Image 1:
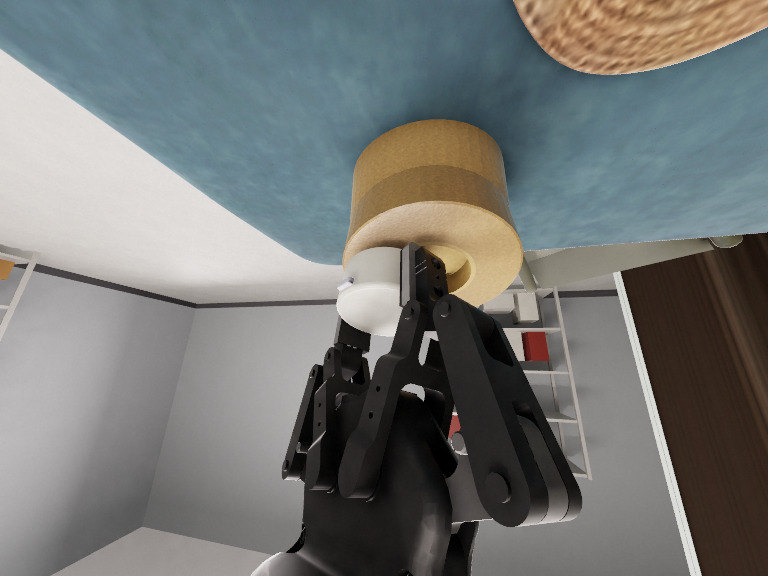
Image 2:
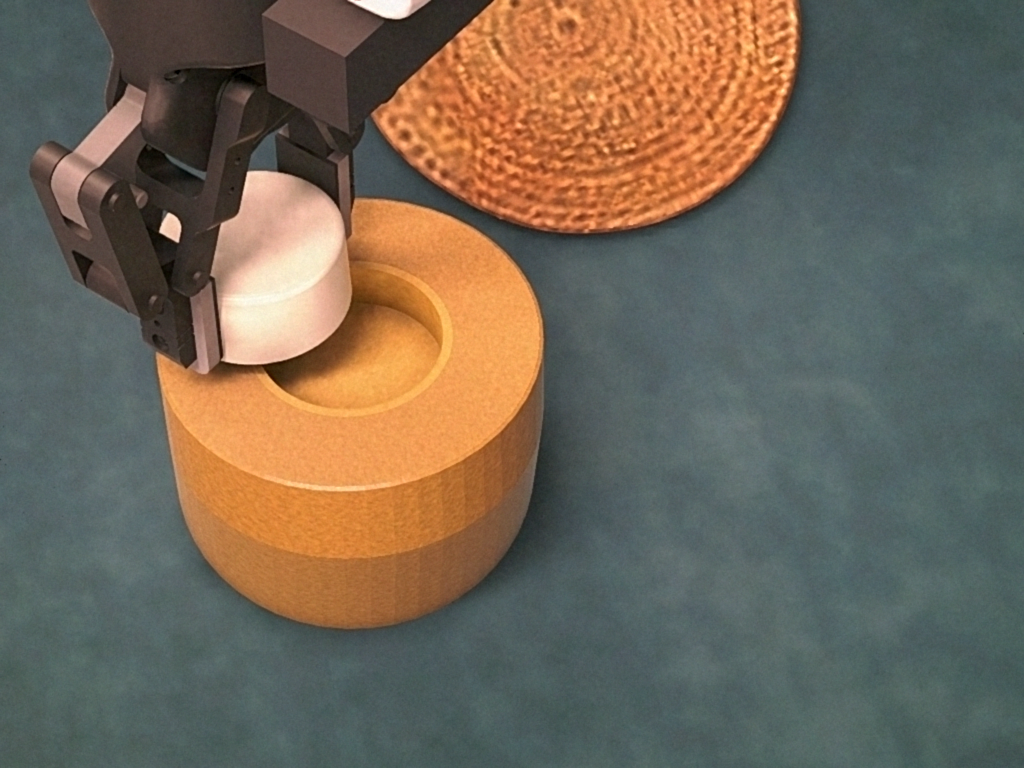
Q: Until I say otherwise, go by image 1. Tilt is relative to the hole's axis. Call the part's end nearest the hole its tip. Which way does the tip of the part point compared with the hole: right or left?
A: Right
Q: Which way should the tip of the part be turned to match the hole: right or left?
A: Left
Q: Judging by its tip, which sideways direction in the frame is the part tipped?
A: Right
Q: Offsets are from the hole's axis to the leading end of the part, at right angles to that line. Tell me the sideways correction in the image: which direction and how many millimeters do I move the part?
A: Right, 25.4 mm
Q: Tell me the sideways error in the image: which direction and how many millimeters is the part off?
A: Left, 25.4 mm
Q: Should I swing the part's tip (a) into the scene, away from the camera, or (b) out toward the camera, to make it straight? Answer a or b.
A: b
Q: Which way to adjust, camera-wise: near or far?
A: Far.
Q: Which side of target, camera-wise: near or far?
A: Near.
